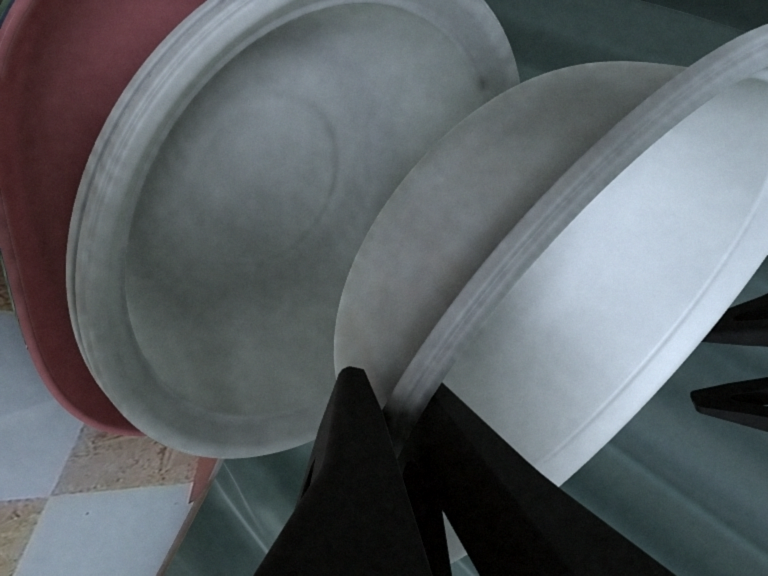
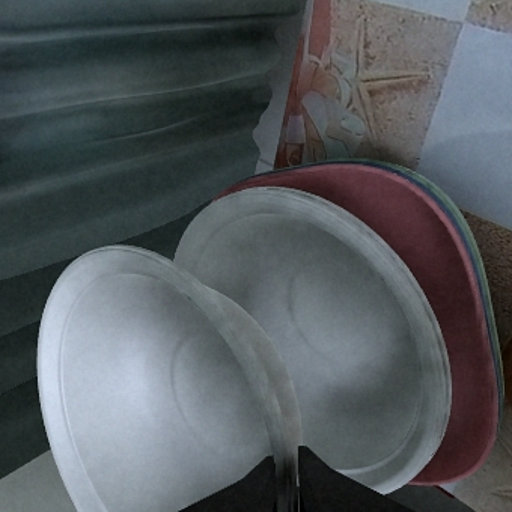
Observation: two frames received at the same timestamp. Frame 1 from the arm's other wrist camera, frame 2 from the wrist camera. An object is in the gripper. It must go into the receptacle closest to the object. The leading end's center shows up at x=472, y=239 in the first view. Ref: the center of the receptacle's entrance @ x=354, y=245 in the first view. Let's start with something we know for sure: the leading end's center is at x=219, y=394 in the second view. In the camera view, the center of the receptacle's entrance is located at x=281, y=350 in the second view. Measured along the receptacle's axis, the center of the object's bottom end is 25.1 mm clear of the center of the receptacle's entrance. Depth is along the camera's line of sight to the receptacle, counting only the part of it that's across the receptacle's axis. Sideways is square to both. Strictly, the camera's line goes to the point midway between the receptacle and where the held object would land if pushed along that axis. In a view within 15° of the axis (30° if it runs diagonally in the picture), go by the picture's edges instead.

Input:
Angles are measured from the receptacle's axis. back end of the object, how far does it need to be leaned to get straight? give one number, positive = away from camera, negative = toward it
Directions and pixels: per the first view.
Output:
-3.5°
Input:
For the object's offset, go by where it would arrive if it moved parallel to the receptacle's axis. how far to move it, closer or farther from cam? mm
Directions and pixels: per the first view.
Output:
closer, 7.2 mm
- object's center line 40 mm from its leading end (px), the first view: x=601, y=344
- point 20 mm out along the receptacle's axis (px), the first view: x=406, y=281
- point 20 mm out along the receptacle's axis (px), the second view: x=250, y=371
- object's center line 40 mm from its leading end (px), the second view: x=145, y=430
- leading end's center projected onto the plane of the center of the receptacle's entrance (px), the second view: x=258, y=368
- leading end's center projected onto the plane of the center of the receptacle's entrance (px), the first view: x=403, y=199
